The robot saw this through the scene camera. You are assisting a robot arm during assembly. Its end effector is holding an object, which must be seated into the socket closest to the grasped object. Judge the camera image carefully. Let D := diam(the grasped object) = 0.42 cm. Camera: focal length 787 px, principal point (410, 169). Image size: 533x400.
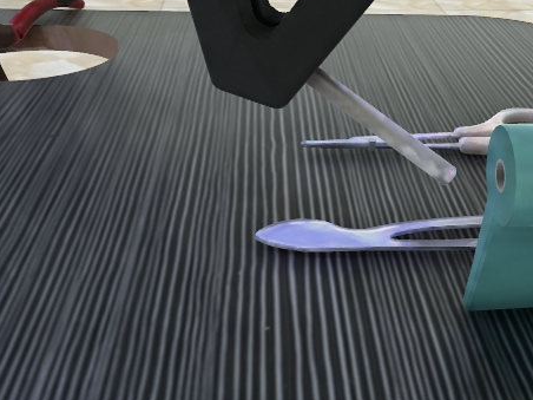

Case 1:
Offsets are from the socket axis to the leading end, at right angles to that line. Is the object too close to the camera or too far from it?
Too far

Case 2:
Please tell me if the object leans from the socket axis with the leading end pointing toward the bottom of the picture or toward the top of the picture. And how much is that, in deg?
36° down

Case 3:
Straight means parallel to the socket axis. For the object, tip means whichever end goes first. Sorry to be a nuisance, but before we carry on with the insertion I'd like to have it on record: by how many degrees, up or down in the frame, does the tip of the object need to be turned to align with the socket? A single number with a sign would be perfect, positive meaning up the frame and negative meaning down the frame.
+36°
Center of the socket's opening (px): (500, 175)
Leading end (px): (451, 177)
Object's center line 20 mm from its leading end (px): (369, 117)
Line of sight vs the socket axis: 73°
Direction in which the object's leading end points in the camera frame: [0.79, 0.58, 0.21]
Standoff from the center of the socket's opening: 9.4 mm
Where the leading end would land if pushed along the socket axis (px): (497, 176)
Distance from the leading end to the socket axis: 2.2 mm
